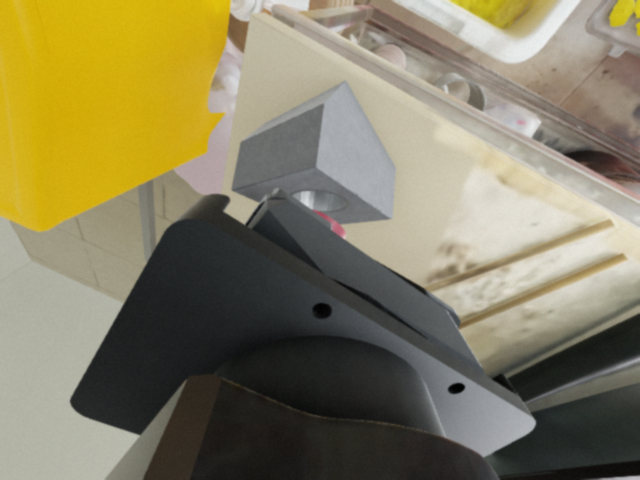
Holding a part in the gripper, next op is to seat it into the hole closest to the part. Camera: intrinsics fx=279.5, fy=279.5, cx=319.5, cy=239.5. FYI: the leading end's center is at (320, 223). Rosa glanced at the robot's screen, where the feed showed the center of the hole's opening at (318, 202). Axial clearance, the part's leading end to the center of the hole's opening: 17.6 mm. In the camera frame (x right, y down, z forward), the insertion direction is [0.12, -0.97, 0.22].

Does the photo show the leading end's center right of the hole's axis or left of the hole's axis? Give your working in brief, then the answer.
Leading end at (320, 223), hole at (318, 202)
Gap along the axis ≈ 17.6 mm
Pushed straight in, it lands at (323, 195)
Its miss has a component of 4.7 px right
Scale that way ≈ 1.59 px/mm
Offset = 4.7 / 1.59 = 3.0 mm
So: Right
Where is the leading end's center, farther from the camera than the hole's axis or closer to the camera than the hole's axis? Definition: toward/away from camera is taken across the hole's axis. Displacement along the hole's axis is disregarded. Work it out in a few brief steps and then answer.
Leading end at (320, 223), hole at (318, 202)
Gap along the axis ≈ 17.6 mm
Pushed straight in, it lands at (323, 195)
Its miss has a component of 6.7 px closer to the camera
Scale that way ≈ 0.58 px/mm
Offset = 6.7 / 0.58 = 11.6 mm
So: Closer
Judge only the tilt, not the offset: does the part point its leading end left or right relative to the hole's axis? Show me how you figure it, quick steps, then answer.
Leading end at (320, 223)
10 mm back along its center line: (312, 237)
If it were straight, that would be at (318, 239)
The difference has a component of 6.2 px left
At about 1.71 px/mm, that's 6.2 / 1.71 = 3.6 mm
Its tail end leans asin(3.6 / 10) = 21° that way, so its leading end points right
So: Right
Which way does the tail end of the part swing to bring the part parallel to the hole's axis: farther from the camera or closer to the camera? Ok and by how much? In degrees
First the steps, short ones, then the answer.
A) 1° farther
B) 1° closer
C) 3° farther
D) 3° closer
If it were straight, the part would be seen about 74° from end-on
It's seen about 71° from end-on
Its tail end leans 74 - 71 = 3° closer to the camera, so its leading end points farther from the camera
So: C
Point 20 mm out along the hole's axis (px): (314, 231)
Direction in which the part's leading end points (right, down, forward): [0.46, -0.84, 0.28]
